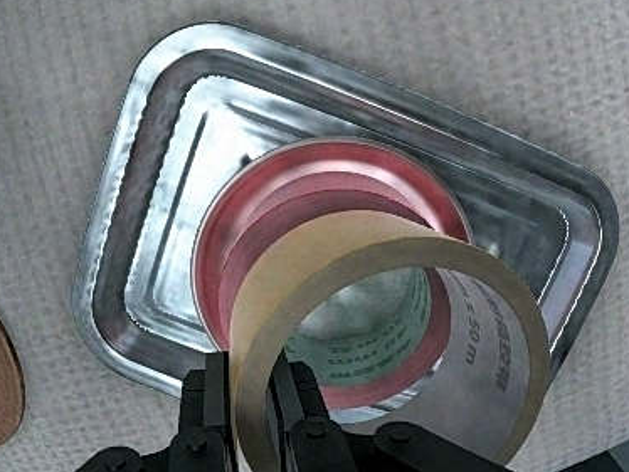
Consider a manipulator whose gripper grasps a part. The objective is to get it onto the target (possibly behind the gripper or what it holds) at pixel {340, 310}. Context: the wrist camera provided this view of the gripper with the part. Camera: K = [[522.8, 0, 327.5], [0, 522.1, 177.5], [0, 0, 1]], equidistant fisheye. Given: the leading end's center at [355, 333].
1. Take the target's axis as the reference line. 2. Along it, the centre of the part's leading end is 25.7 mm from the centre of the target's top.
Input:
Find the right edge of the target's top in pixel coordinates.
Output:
[460, 287]
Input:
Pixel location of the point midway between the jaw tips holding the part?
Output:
[248, 388]
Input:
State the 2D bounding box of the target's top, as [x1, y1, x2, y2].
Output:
[217, 189, 458, 410]
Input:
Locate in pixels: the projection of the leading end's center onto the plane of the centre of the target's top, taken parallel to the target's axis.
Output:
[350, 306]
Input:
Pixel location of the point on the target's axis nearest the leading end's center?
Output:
[344, 337]
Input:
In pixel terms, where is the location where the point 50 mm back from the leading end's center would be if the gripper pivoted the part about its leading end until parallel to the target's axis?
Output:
[370, 410]
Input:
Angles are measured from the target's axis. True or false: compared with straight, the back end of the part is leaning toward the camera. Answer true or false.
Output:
true
